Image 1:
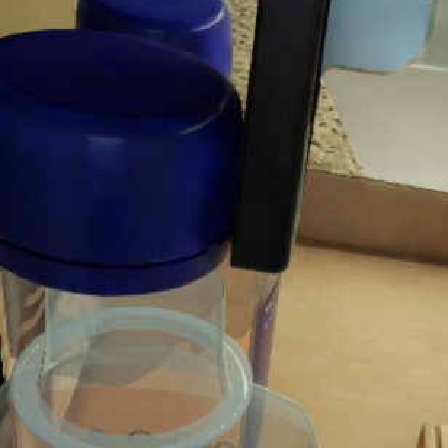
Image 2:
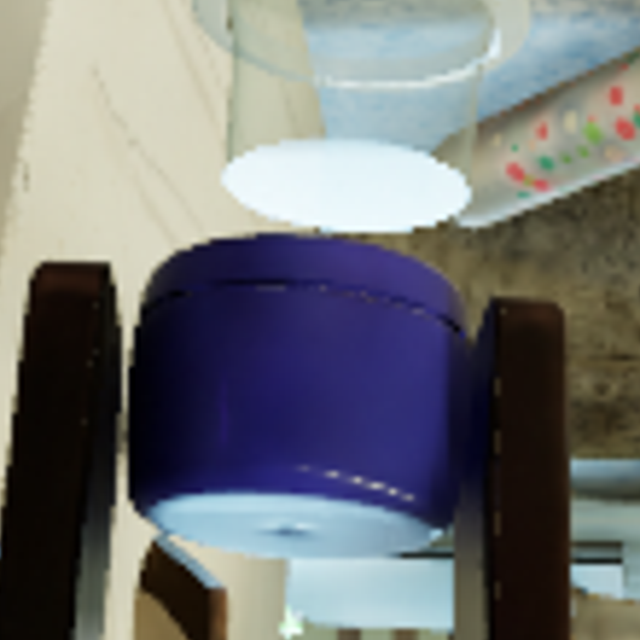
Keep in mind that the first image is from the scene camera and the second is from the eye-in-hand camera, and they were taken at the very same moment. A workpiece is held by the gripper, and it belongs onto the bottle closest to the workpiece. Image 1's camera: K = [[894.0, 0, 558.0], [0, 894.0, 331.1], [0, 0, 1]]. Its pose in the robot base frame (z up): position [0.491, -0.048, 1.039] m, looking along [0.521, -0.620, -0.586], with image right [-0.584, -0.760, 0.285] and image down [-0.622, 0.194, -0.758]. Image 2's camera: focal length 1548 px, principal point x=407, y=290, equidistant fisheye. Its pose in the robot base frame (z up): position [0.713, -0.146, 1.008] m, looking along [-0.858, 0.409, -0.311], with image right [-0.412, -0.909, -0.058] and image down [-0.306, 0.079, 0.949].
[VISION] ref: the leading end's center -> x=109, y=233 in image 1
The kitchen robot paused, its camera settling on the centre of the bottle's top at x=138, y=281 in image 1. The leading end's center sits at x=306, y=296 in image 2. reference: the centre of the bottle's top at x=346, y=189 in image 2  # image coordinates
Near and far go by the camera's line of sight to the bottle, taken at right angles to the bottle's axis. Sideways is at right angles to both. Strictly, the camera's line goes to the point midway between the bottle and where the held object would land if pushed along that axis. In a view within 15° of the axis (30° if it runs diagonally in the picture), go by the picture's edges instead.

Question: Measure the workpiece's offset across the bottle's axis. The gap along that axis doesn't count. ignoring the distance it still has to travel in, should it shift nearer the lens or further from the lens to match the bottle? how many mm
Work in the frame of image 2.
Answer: nearer the lens, 3 mm
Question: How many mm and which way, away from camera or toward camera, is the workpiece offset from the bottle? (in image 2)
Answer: 3 mm away from the camera.
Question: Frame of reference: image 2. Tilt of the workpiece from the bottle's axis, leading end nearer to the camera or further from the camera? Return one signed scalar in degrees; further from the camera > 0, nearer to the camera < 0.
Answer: 4
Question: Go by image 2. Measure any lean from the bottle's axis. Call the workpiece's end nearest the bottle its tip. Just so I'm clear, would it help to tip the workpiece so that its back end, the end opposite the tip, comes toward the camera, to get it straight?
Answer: No
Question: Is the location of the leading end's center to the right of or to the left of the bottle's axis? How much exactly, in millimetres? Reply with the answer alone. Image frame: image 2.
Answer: Left, 3 mm
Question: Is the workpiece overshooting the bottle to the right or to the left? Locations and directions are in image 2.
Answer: left
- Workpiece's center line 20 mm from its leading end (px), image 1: x=111, y=88
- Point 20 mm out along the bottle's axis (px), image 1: x=139, y=156
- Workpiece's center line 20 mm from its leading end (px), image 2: x=290, y=505
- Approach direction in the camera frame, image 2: [0.06, -0.95, 0.31]
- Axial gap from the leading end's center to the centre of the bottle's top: 10 mm
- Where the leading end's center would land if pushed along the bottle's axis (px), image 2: x=314, y=199
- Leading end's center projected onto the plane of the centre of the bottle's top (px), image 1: x=110, y=291
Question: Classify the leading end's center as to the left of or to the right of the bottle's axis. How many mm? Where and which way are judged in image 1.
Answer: Left, 3 mm
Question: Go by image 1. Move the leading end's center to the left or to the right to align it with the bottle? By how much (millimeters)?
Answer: Right, 3 mm
